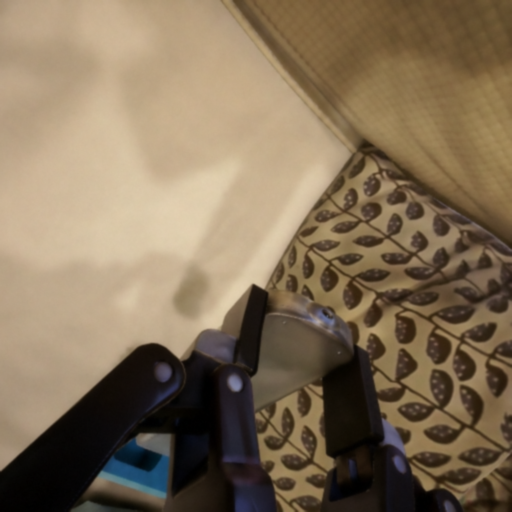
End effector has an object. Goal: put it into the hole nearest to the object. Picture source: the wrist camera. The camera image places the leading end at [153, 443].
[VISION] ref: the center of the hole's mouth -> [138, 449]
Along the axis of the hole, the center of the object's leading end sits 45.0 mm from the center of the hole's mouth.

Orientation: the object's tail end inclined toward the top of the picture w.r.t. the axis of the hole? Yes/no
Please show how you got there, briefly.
Leading end at [153, 443]
50 mm back along its center line: [186, 419]
If it were straight, that would be at [198, 439]
The difference has a component of 21.0 px toward the top of the picture
At about 1.97 px/mm, that's 21.0 / 1.97 = 10.7 mm
Its tail end leans asin(10.7 / 50) = 12° that way, so its leading end points toward the bottom of the picture
So: Yes
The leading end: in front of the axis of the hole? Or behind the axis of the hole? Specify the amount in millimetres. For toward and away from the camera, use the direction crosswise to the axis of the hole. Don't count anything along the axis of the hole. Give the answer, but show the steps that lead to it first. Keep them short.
Leading end at [153, 443], hole at [138, 449]
Gap along the axis ≈ 45.0 mm
Pushed straight in, it lands at [123, 445]
Its miss has a component of 16.0 px toward the viewer
Scale that way ≈ 1.27 px/mm
Offset = 16.0 / 1.27 = 12.6 mm
So: In front, 12.6 mm
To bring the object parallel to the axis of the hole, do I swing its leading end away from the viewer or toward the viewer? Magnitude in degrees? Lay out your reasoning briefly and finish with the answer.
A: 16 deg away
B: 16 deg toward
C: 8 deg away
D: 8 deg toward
Leading end at [153, 443]
50 mm back along its center line: [186, 419]
If it were straight, that would be at [198, 439]
The difference has a component of 10.3 px toward the viewer
At about 1.46 px/mm, that's 10.3 / 1.46 = 7.1 mm
Its tail end leans asin(7.1 / 50) = 8° that way, so its leading end points away from the viewer
So: D
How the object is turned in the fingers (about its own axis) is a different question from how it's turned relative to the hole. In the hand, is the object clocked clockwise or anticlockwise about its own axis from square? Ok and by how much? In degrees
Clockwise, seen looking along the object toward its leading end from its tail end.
Anticlockwise, 3 deg
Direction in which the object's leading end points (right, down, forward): [-0.56, 0.60, 0.57]
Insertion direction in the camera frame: [-0.69, 0.39, 0.61]
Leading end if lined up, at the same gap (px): [170, 447]
